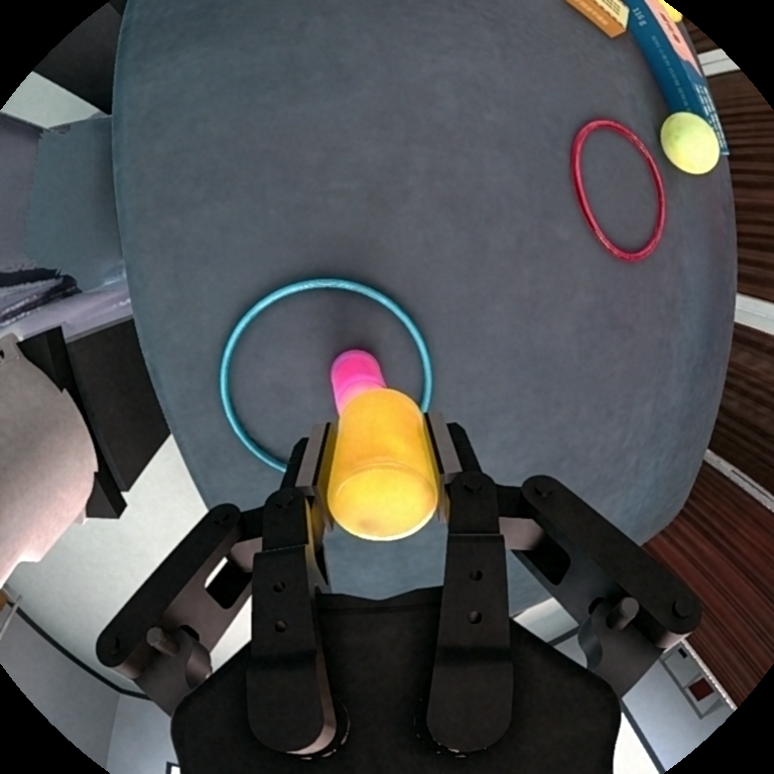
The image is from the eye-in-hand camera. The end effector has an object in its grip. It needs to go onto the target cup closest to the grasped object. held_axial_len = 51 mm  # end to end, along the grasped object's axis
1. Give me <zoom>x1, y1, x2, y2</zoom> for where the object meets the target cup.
<zoom>290, 340, 480, 530</zoom>
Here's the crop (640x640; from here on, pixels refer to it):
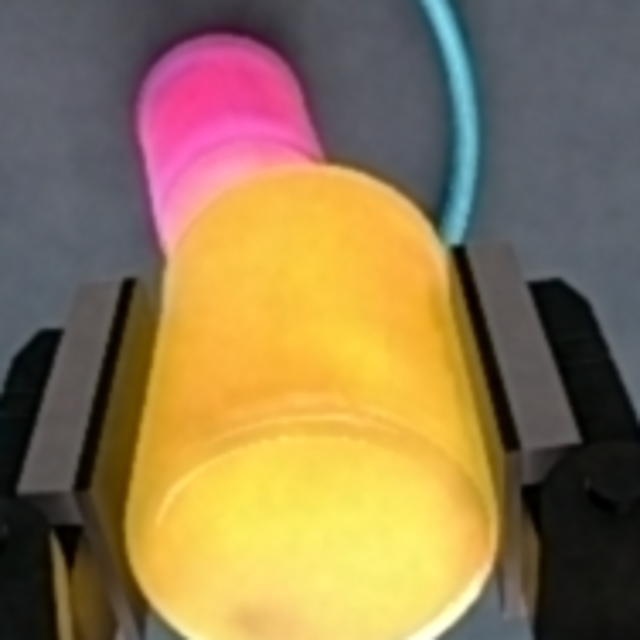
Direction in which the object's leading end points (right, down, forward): [-0.02, -0.36, 0.93]
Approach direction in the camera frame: [-0.18, -0.35, 0.92]
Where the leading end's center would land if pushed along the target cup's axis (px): (276, 211)
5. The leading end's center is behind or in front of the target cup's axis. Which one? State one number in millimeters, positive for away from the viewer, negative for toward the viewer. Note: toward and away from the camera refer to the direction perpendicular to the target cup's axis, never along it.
-1.0
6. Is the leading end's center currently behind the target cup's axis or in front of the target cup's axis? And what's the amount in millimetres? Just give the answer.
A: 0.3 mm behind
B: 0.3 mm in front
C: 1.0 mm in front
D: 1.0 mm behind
C
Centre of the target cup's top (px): (251, 225)
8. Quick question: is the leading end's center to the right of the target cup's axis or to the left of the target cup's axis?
Right
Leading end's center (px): (307, 296)
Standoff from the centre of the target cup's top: 28.4 mm
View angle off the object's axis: 28°
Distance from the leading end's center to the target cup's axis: 4.5 mm
